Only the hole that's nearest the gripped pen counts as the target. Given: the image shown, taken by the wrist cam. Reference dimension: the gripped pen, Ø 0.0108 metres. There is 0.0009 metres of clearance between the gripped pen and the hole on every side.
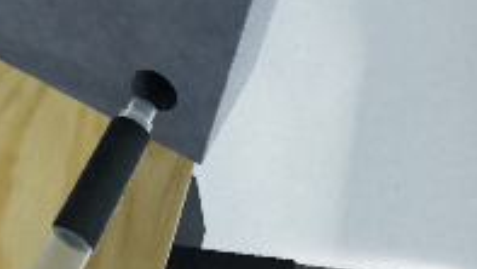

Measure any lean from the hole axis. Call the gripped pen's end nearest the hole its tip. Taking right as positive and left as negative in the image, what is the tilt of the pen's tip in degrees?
-6°
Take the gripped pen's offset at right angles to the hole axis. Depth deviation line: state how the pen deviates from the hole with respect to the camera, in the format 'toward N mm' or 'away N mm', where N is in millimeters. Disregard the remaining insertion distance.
away 5.6 mm
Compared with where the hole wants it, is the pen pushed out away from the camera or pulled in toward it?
Pushed out
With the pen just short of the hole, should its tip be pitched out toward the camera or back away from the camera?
Back away from the camera
